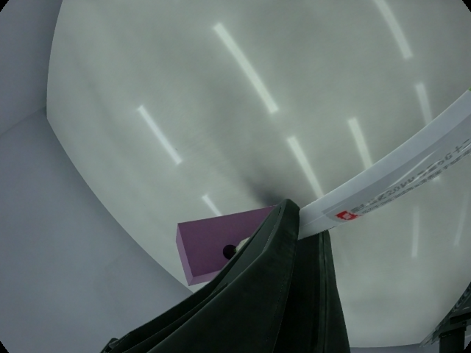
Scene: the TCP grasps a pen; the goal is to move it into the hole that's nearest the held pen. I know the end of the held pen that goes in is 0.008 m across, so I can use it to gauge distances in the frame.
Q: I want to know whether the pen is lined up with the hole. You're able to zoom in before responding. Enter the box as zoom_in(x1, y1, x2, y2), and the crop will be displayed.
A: zoom_in(190, 190, 290, 290)
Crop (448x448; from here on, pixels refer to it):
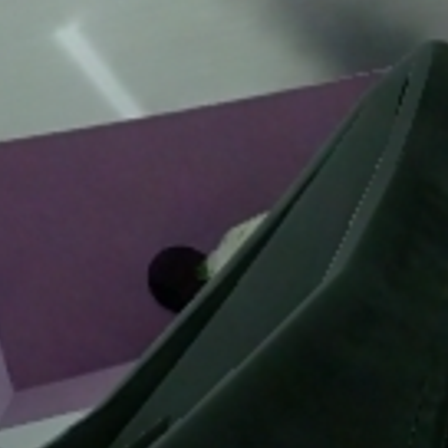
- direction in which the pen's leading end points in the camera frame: [-0.39, 0.46, 0.80]
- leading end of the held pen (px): [200, 273]
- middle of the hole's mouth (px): [183, 279]
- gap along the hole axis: 0.6 mm
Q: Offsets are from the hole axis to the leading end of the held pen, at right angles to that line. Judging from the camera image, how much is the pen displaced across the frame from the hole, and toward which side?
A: 2.2 mm toward the right
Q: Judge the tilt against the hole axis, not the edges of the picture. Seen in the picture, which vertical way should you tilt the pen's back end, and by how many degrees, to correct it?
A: Up, 12°
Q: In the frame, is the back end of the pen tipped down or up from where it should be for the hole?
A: down
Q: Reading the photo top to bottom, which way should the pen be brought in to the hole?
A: Toward the bottom
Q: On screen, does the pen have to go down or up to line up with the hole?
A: Down
